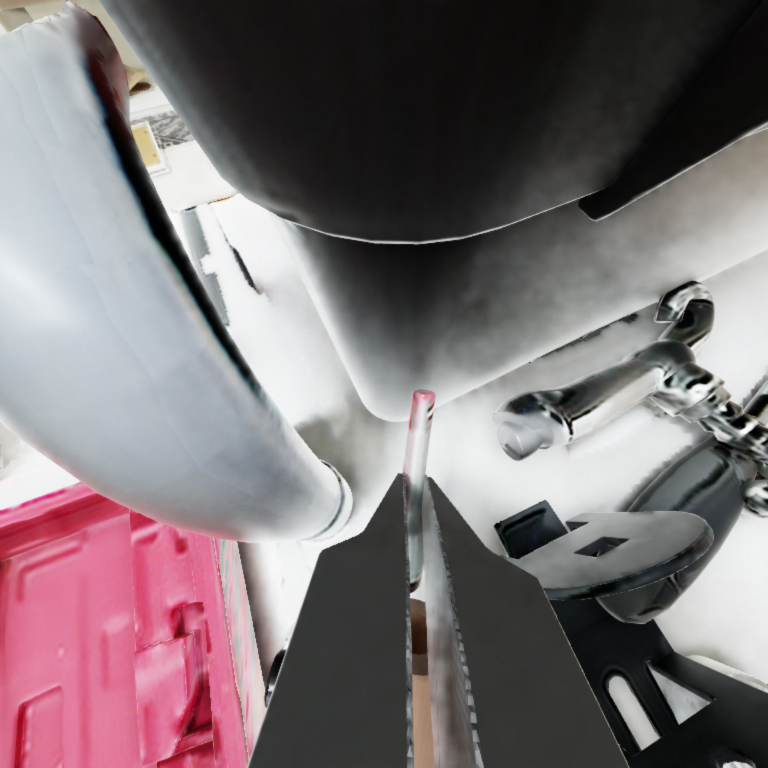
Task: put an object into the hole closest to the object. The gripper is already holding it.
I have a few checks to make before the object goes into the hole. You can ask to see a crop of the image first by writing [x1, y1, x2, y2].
[220, 420, 510, 710]
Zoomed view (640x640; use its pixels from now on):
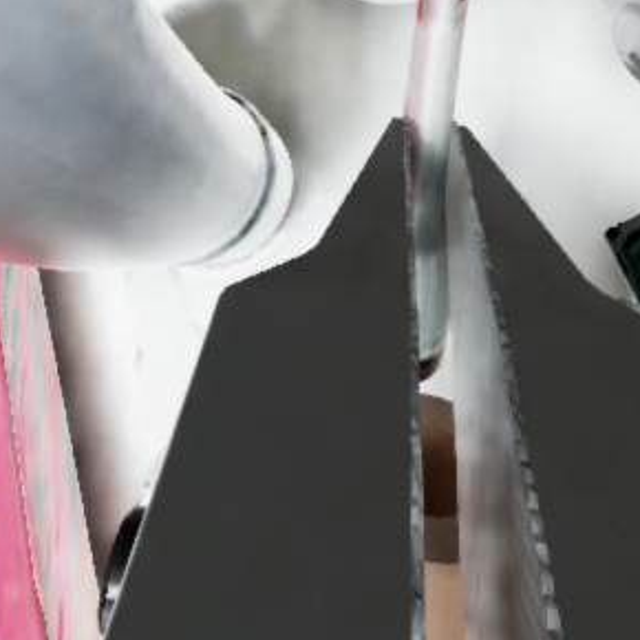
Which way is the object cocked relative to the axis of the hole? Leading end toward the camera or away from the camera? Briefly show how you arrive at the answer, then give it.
Leading end at [402, 355]
30 mm back along its center line: [434, 113]
If it were straight, that would be at [436, 106]
The difference has a component of 6.0 px toward the camera
At about 2.88 px/mm, that's 6.0 / 2.88 = 2.1 mm
Its tail end leans asin(2.1 / 30) = 4° that way, so its leading end points away from the camera
Answer: Away
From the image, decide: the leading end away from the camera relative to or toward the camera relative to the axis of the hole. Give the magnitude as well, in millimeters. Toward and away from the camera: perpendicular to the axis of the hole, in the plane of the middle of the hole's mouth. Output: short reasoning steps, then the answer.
Leading end at [402, 355], hole at [425, 465]
Gap along the axis ≈ 3.7 mm
Pushed straight in, it lands at [397, 385]
Its miss has a component of 70.3 px away from the camera
Scale that way ≈ 7.2 px/mm
Offset = 70.3 / 7.2 = 9.8 mm
Answer: Away, 9.8 mm
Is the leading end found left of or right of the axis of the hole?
Left
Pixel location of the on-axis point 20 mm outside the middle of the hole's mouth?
[452, 278]
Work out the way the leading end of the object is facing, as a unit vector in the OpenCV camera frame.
[-0.11, 0.99, 0.13]
